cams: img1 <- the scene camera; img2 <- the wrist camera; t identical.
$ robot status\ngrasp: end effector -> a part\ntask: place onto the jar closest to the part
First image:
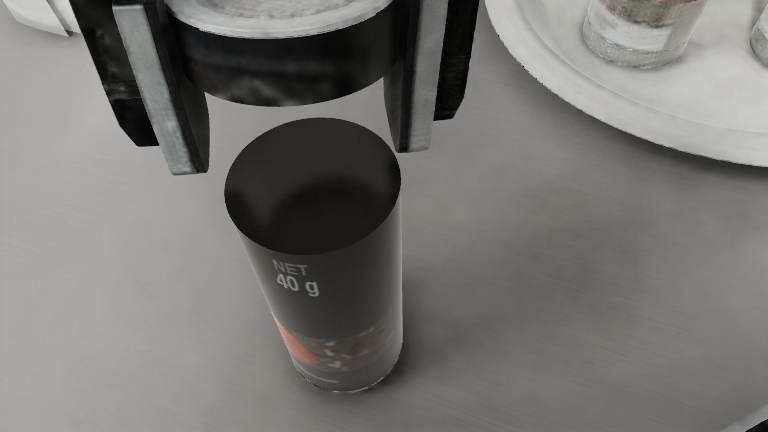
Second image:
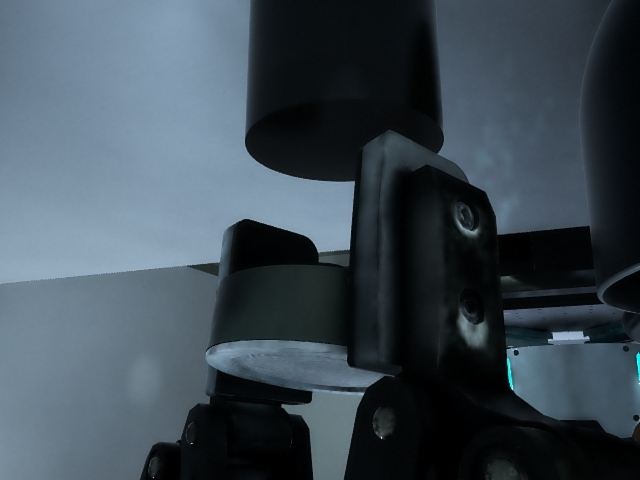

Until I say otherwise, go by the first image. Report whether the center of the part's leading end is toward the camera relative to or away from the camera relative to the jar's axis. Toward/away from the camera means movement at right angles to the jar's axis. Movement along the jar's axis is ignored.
Away
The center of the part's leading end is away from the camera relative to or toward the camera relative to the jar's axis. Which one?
Away
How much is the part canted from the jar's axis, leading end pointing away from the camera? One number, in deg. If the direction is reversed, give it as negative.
-10
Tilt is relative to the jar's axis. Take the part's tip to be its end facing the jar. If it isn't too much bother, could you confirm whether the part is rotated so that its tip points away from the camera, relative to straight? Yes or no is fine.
No
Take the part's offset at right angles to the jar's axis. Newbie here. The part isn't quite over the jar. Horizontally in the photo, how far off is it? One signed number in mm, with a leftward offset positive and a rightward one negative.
-1 mm
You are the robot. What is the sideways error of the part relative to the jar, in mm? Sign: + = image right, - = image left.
+1 mm
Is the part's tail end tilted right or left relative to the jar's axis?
Right
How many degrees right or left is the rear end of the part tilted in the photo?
4° right.
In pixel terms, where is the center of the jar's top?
[312, 180]
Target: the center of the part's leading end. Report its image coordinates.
[292, 46]
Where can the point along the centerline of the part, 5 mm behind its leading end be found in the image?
[289, 20]
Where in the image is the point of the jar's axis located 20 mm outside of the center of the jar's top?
[299, 116]
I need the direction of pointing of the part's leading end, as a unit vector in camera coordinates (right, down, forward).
[0.01, 0.72, 0.70]
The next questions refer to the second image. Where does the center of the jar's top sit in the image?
[343, 147]
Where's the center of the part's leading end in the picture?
[327, 304]
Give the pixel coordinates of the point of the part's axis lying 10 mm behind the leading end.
[321, 359]
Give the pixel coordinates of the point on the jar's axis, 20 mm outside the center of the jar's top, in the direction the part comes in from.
[344, 241]
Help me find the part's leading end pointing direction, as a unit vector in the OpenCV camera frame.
[0.11, -0.91, 0.39]
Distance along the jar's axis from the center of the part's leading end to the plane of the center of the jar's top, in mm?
33 mm
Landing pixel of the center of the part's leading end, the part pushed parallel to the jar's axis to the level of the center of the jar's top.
[327, 139]
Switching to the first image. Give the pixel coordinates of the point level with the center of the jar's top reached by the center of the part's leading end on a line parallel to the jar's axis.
[315, 162]
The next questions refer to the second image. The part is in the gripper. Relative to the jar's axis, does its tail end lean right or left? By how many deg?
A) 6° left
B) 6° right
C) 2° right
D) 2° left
A
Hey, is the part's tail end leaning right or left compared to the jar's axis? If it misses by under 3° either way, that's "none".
Left
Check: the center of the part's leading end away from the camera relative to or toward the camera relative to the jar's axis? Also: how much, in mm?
4 mm toward
